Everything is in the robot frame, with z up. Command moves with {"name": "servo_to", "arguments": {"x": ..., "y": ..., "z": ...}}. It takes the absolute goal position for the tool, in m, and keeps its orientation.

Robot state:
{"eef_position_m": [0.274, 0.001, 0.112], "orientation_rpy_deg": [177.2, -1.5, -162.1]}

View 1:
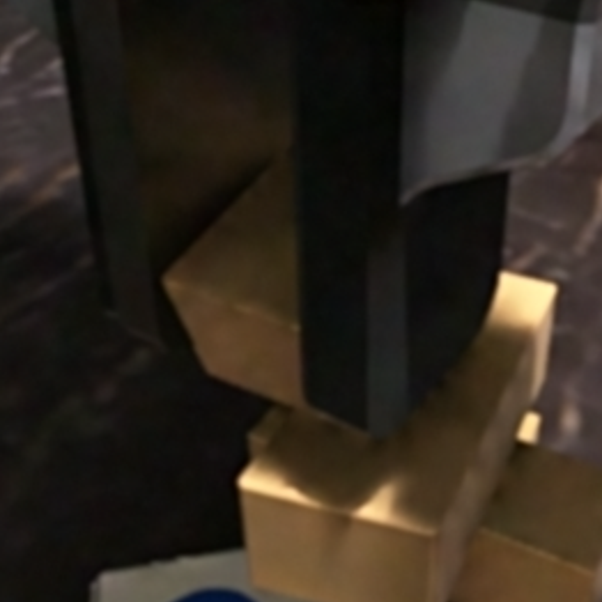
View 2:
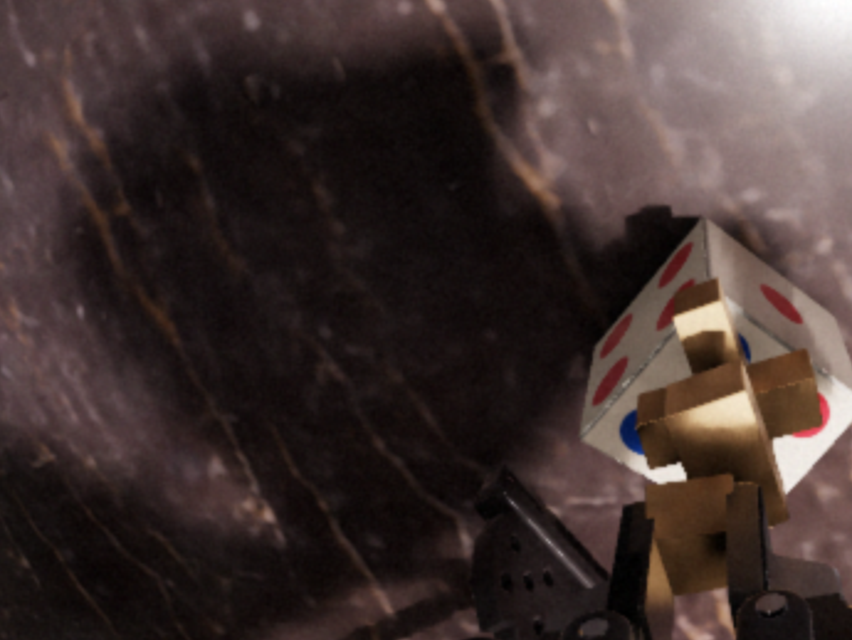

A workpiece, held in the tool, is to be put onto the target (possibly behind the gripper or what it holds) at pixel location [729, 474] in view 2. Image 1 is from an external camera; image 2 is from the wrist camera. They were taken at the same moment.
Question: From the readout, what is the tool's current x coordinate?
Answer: 0.274
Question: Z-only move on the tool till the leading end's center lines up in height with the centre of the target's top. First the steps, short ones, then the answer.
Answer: Now at [0.274, 0.001, 0.112]
Move by [0.000, 0.000, -0.006]
x: 0.274 + 0.000 = 0.274
y: 0.001 + 0.000 = 0.001
z: 0.112 - 0.006 = 0.106
Answer: {"name": "servo_to", "arguments": {"x": 0.274, "y": 0.001, "z": 0.106}}
